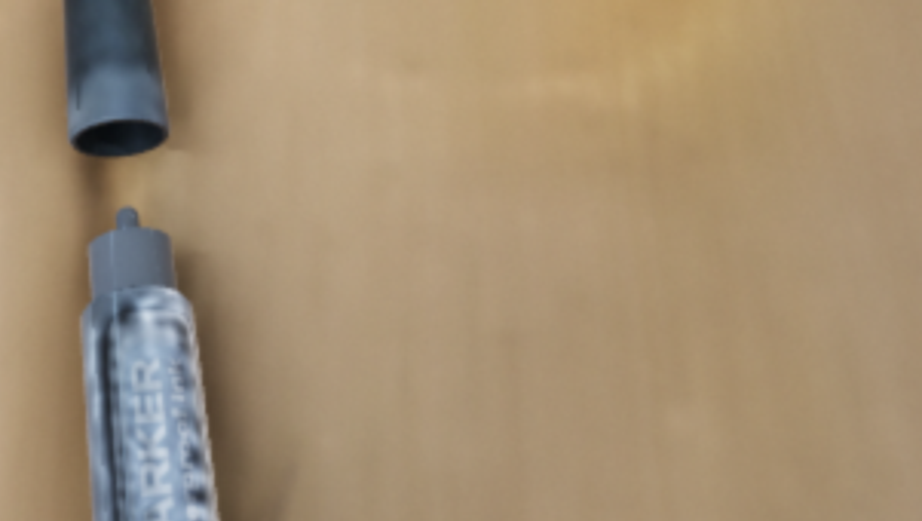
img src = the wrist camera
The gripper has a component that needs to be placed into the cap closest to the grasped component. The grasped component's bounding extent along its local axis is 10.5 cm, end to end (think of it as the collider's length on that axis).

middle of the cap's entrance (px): [120, 138]
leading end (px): [126, 207]
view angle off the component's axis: 64°
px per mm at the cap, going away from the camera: 2.1
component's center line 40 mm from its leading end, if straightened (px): [148, 443]
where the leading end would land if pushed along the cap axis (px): [120, 137]
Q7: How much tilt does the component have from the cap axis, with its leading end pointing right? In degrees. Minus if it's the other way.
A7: 0
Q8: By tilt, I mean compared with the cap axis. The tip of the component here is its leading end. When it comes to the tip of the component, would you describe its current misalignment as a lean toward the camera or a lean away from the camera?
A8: Away
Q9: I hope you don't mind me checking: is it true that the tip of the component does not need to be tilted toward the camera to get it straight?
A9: No
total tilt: 6°
